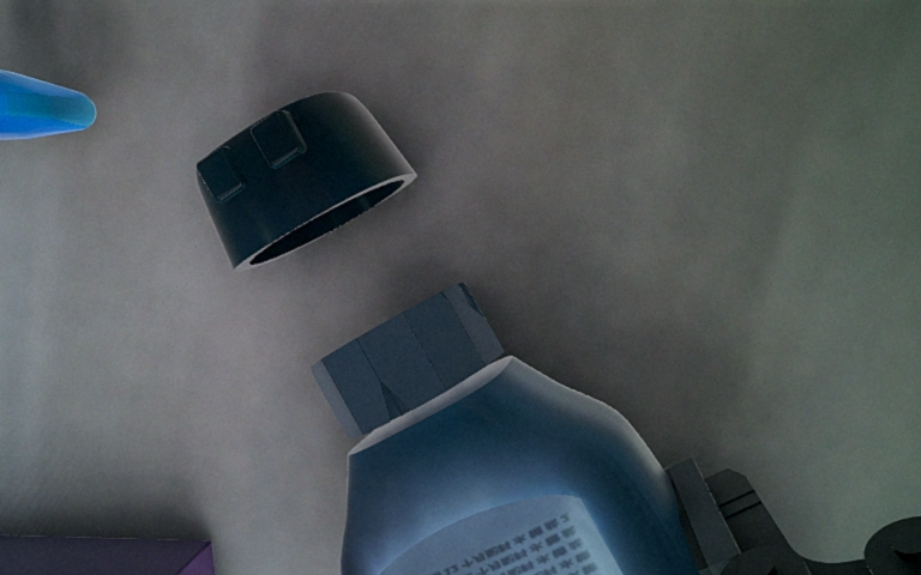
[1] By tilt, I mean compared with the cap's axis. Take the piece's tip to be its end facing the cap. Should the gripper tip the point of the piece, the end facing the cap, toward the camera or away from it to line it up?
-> Toward the camera
